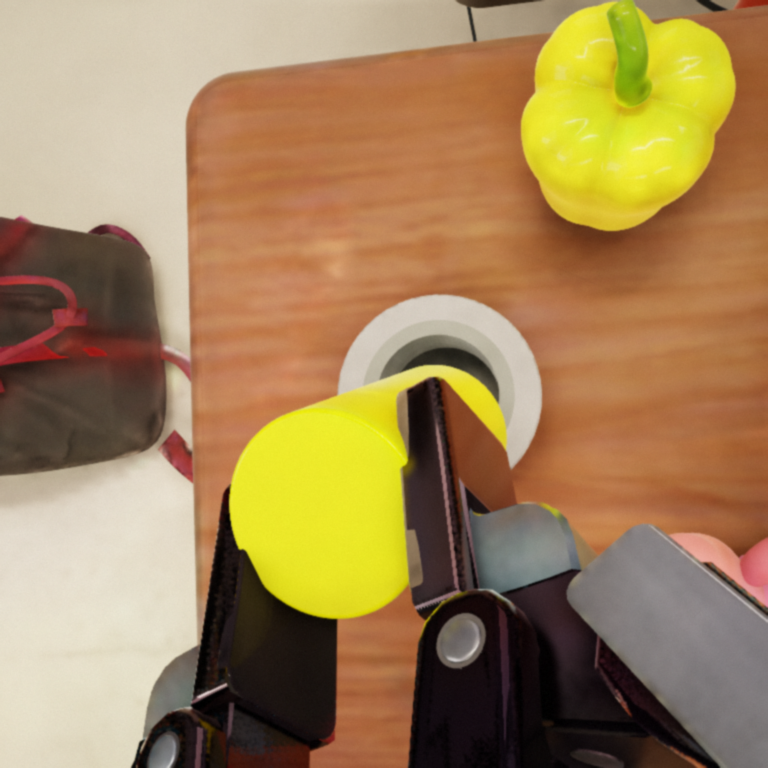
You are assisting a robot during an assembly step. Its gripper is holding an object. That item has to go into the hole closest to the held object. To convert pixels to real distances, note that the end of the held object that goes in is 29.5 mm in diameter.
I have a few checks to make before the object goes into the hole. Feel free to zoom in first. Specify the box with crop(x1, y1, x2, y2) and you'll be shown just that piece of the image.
crop(270, 220, 640, 590)
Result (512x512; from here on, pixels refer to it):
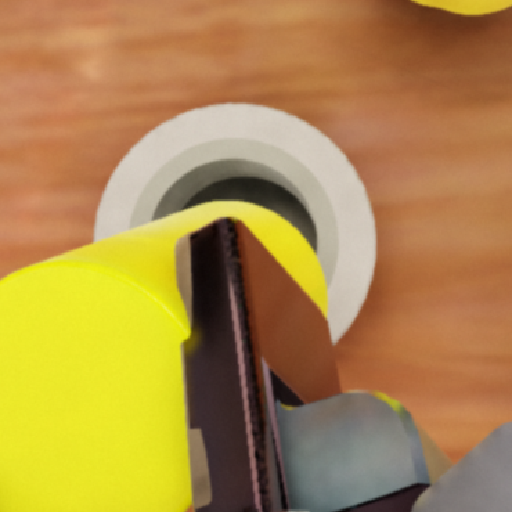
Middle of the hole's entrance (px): x=231, y=242
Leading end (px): x=230, y=298
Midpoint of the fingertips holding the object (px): x=128, y=335
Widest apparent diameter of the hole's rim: 170 px
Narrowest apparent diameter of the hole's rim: 167 px
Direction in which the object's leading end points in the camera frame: [0.33, -0.12, 0.94]

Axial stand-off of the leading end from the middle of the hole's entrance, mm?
Can't tell exactly when looking along the axis: roughly 22 to 42 mm. A look from the side would help.
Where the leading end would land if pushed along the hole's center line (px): x=247, y=301

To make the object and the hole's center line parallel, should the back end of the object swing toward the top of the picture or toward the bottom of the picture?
Up

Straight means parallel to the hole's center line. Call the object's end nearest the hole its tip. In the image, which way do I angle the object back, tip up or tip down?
Tip down

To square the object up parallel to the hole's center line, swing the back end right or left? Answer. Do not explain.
Right

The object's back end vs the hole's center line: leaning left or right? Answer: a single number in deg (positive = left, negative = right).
10

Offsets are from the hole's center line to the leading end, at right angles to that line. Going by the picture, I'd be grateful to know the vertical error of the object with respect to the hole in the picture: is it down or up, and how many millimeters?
Down, 10.5 mm
